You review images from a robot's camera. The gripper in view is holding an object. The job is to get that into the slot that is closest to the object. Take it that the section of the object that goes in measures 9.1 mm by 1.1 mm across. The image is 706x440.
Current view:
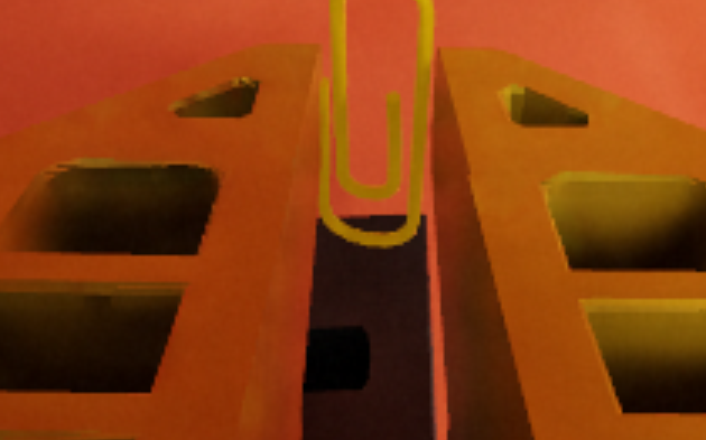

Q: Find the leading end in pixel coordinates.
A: (368, 243)

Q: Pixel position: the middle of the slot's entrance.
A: (296, 359)

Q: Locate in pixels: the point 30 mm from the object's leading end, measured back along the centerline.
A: (369, 14)

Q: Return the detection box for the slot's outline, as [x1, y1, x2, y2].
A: [218, 326, 371, 394]

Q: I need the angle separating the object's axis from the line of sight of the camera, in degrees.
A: 32°

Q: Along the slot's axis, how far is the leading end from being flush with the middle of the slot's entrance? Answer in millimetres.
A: 16 mm

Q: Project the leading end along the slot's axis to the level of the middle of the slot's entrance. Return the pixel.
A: (377, 334)

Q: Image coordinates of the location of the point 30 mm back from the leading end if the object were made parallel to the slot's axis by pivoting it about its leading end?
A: (345, 11)

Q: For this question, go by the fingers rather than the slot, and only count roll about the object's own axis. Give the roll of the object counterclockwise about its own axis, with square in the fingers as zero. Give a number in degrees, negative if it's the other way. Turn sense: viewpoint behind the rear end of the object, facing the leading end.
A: -10

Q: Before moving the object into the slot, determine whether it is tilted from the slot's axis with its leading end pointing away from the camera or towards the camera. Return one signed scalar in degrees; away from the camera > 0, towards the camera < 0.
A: 1

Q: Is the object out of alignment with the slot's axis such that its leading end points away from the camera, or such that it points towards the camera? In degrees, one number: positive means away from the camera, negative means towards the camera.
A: 1

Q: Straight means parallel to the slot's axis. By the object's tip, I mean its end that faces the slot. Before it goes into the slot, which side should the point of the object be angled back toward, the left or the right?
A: It should be angled back toward the right.

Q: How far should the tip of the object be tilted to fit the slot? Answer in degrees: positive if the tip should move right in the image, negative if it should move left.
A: +3°

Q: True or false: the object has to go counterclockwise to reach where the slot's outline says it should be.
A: True.

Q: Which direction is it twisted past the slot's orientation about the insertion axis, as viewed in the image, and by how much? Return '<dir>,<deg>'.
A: clockwise,10

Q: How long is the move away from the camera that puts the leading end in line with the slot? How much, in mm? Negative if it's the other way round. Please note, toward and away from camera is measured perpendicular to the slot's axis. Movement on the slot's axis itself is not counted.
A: -1

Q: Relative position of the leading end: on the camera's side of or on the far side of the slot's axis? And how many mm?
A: far side, 1 mm
